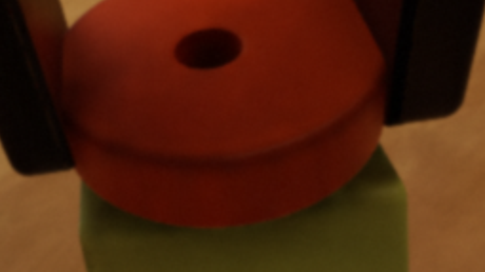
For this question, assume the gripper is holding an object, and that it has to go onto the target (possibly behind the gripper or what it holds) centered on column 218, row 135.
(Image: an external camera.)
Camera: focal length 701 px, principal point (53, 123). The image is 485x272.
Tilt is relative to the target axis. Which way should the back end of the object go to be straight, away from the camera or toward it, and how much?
Away from the camera, 8 degrees.
